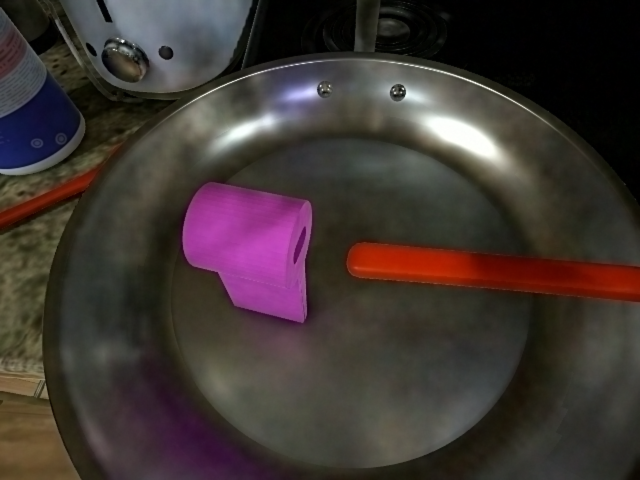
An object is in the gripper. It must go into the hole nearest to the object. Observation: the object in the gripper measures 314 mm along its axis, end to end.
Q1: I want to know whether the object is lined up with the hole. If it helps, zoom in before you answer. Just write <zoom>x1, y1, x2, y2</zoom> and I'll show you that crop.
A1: <zoom>270, 160, 480, 370</zoom>
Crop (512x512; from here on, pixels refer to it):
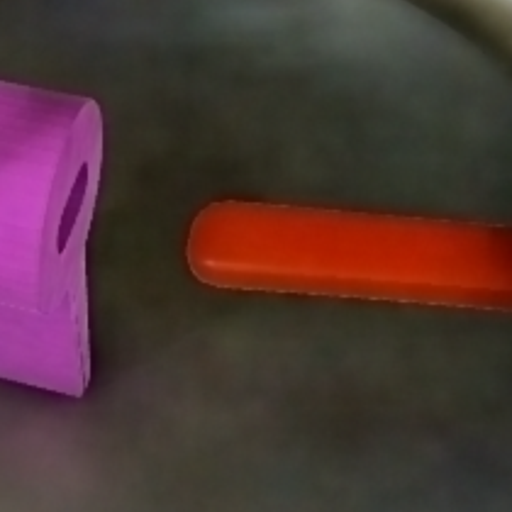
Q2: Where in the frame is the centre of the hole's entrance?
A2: (73, 207)
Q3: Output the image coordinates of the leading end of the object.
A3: (191, 240)
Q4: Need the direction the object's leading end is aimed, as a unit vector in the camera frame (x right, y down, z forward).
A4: [-0.96, -0.07, 0.27]
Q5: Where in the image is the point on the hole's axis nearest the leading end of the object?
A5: (189, 232)
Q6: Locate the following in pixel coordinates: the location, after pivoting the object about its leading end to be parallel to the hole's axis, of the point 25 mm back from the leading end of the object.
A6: (328, 270)
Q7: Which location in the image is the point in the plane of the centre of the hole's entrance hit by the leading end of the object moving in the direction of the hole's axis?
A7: (80, 216)
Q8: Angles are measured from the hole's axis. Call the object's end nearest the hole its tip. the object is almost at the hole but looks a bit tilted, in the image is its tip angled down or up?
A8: its tip is angled down.
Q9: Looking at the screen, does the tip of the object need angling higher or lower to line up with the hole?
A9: Higher
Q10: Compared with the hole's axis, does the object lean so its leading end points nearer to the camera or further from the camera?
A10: Further
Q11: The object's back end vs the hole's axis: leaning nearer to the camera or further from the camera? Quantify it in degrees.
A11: Nearer, 6.6°
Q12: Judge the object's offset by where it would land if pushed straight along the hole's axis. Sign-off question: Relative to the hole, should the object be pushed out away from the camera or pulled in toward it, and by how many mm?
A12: In toward the camera, 8.1 mm
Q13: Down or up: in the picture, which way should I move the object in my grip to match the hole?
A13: up
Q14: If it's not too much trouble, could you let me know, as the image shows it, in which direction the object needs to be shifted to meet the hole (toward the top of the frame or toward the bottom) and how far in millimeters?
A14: Toward the top of the frame, 1.3 mm
